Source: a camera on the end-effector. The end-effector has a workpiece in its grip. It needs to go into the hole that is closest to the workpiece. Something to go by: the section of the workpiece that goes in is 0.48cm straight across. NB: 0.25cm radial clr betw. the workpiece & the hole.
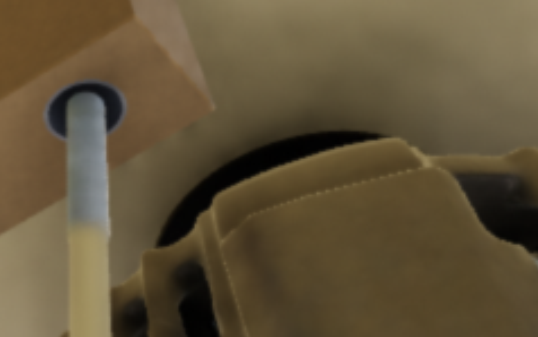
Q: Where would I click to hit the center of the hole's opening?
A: (85, 111)
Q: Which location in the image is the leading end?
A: (85, 103)
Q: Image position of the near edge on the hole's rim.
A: (78, 84)
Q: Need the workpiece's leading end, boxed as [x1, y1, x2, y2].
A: [66, 88, 104, 118]
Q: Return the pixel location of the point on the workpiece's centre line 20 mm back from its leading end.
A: (87, 211)
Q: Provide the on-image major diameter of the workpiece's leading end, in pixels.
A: 38
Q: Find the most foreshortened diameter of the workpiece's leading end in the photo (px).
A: 30
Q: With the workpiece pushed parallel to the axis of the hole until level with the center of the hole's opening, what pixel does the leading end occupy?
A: (84, 99)
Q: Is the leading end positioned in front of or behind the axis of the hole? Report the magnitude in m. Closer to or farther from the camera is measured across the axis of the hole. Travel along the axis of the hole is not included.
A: 0.002 m in front
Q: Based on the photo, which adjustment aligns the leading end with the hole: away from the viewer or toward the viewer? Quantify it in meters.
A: 0.002 m away
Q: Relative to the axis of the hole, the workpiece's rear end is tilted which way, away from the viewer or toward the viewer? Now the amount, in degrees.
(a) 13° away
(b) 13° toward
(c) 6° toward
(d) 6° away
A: c
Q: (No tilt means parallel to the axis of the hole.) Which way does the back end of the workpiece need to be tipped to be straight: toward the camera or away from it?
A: The back end needs to be tipped away from the camera.
